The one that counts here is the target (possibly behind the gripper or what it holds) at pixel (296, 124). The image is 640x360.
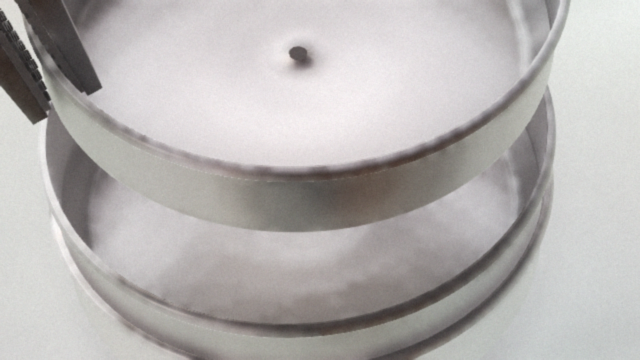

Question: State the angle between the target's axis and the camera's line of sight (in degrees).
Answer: 42.6°

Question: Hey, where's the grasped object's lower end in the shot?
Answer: [297, 57]

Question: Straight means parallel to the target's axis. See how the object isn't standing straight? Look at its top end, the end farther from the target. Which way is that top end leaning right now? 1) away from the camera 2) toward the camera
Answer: 2

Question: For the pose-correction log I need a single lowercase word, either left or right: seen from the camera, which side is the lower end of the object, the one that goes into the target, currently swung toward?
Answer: left

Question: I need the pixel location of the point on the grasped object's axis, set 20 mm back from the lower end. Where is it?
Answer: [296, 10]

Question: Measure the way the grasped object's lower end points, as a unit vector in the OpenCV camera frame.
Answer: [0.01, 0.64, 0.77]

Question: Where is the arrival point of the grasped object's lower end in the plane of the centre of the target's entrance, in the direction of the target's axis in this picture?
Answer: [301, 107]

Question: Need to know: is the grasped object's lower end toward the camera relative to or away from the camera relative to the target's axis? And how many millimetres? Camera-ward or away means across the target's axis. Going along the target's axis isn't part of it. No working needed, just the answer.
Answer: away, 6.8 mm

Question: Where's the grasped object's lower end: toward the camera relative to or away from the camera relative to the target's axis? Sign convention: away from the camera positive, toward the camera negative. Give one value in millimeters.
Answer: 6.8

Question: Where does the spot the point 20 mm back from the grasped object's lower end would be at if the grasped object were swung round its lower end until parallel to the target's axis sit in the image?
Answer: [294, 9]

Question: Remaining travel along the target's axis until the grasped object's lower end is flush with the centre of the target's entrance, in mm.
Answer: 21.8 mm

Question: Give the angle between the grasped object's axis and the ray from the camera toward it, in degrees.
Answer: 42.7°
